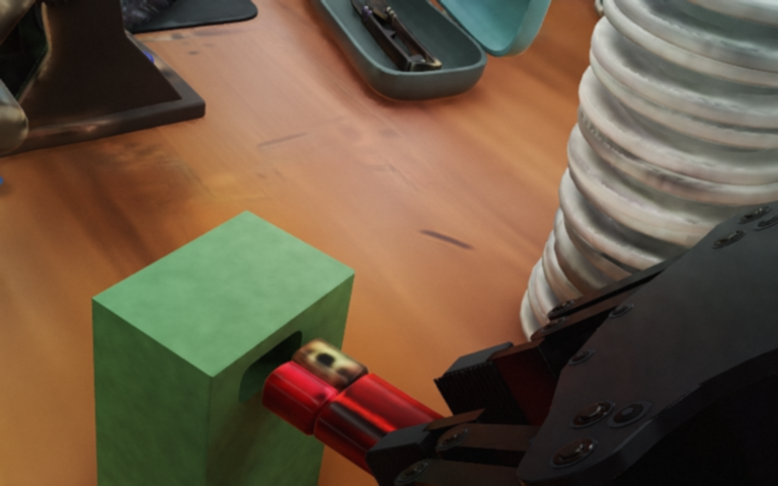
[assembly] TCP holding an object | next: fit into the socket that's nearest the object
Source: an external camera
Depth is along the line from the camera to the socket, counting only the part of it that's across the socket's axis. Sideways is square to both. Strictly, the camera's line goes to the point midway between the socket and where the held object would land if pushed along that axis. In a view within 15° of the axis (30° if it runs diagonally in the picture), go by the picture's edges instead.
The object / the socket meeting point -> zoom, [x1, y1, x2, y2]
[190, 236, 440, 486]
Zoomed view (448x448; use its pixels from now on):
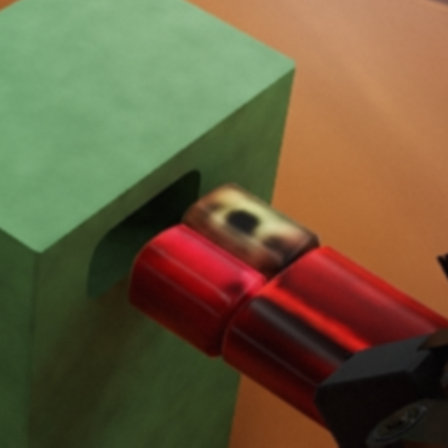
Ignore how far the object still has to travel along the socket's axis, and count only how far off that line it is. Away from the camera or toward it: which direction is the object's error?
Away from the camera.
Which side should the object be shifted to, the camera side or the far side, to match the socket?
The camera side, 3 mm.
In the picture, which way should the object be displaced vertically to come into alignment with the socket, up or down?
Down
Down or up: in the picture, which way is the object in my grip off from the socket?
up
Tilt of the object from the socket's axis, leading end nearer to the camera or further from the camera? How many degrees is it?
further, 1°
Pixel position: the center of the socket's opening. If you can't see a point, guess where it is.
(145, 232)
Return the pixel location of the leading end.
(175, 235)
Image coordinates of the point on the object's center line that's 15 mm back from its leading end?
(266, 293)
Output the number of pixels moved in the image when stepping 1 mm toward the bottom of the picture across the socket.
7.9
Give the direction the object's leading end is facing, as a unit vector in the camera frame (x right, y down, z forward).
[-0.81, -0.44, 0.39]
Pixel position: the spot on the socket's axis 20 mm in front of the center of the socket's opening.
(270, 310)
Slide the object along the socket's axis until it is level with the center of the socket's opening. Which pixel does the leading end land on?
(162, 227)
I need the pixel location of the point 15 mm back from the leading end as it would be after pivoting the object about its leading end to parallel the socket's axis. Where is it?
(267, 293)
